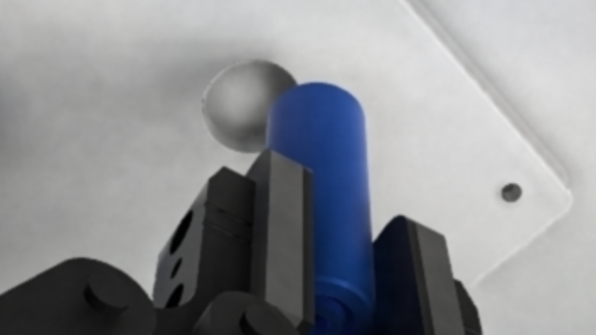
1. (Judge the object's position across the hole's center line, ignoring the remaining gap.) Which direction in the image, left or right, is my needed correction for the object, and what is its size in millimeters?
Left, 9.7 mm
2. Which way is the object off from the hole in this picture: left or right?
right
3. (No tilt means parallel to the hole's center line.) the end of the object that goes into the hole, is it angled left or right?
right
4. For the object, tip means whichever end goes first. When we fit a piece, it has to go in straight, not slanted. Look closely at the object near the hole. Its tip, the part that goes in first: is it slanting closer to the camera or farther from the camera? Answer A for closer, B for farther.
A
